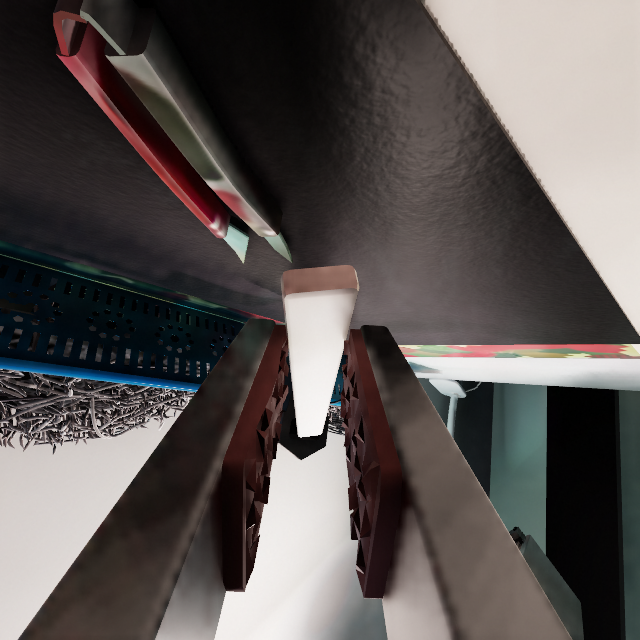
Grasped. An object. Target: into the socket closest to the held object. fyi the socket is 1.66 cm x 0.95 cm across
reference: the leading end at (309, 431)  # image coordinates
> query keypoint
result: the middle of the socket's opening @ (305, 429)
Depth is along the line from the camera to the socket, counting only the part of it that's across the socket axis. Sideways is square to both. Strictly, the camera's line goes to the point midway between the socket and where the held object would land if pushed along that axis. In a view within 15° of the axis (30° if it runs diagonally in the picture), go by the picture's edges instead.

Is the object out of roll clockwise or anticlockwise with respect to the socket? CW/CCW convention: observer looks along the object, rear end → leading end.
anticlockwise
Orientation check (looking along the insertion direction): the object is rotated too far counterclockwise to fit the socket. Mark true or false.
True
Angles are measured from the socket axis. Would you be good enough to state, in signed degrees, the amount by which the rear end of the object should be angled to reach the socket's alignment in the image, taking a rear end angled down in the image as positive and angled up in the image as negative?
+9°
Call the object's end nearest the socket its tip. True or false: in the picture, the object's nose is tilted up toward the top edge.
False
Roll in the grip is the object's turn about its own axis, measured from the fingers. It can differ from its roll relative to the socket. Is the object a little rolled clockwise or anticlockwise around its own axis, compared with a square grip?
anticlockwise
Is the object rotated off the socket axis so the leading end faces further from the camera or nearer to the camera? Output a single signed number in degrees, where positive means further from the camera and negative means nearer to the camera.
28
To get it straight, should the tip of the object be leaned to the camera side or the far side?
Lean it 28° to the camera side.
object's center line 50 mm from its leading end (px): (311, 408)
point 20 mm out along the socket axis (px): (323, 435)
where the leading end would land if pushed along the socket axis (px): (306, 430)
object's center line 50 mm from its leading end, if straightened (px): (365, 450)
